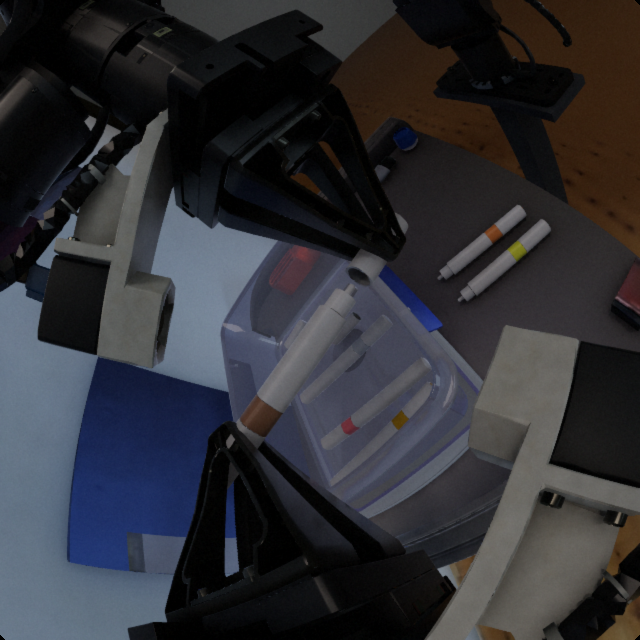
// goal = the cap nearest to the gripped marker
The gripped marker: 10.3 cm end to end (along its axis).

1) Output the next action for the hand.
Swing the gripped marker's rear end 5.2 degrees towards the camera, pivoting on its leading end. Then push it straight in.
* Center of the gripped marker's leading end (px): [353, 284]
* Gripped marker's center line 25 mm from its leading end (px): [320, 332]
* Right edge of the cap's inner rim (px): [369, 284]
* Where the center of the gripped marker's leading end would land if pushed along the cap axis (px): [358, 276]
